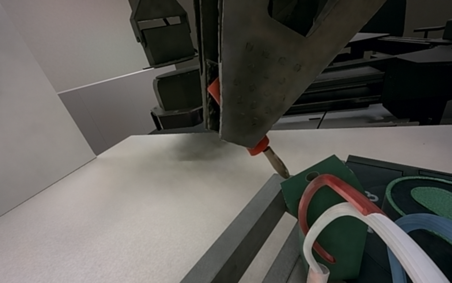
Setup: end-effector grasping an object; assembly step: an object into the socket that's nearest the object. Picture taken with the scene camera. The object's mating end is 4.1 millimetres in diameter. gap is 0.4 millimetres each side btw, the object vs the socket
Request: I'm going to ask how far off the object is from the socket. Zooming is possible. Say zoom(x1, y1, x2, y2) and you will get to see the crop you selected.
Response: zoom(210, 120, 330, 240)
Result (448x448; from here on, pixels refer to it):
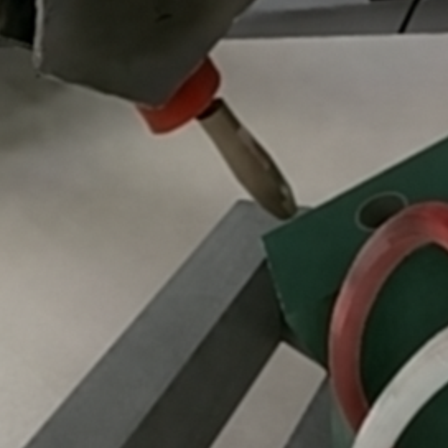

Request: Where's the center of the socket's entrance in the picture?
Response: (381, 211)

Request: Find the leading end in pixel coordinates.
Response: (287, 213)

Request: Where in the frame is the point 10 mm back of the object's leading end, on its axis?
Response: (236, 141)

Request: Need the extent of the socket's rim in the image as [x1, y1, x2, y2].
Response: [358, 194, 404, 229]

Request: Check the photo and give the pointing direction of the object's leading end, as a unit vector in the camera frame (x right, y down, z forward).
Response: [0.59, 0.76, 0.27]

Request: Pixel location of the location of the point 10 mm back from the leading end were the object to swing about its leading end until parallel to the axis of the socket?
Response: (235, 142)

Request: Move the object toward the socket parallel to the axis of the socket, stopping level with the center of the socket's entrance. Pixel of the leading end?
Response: (322, 261)

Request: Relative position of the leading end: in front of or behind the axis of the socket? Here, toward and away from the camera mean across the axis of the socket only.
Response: In front

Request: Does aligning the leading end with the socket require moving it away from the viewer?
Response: Yes

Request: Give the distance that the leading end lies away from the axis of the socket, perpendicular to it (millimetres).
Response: 8
